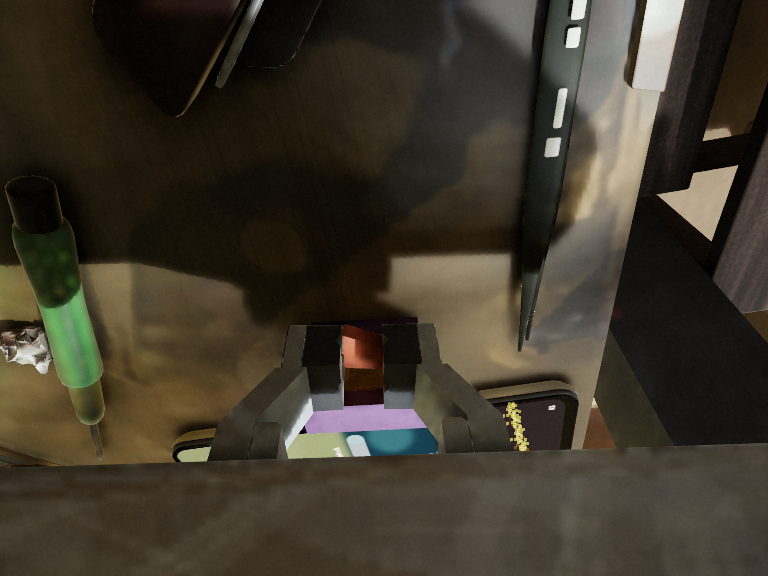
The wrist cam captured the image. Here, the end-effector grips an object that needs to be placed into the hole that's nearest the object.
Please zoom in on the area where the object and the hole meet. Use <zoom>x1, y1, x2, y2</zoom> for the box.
<zoom>320, 300, 450, 430</zoom>
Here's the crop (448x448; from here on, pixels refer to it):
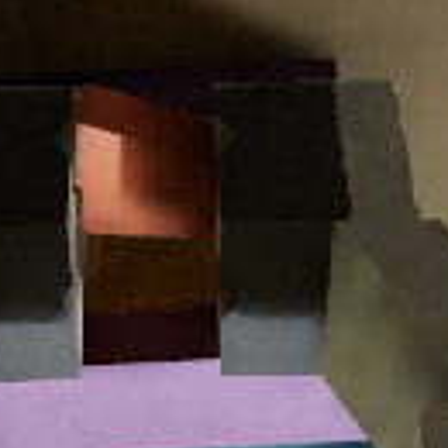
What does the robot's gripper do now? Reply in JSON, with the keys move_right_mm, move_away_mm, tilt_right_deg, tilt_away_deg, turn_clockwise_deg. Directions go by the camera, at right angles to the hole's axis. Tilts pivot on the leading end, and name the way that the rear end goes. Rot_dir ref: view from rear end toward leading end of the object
{"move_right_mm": 1.8, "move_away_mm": -1.9, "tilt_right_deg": 1, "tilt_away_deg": -1, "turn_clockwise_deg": -7}
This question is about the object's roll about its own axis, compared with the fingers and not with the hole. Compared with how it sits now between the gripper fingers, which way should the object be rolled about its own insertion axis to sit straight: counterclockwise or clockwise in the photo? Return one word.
counterclockwise
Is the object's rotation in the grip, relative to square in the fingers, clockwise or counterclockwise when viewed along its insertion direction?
Clockwise
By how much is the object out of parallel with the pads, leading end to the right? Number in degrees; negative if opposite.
3
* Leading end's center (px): (151, 216)
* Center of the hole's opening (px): (175, 248)
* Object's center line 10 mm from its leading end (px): (141, 137)
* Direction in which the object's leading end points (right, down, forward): [0.06, 0.75, 0.65]
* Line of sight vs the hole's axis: 39 degrees
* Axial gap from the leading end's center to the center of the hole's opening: 2 mm
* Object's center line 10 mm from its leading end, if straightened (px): (142, 137)
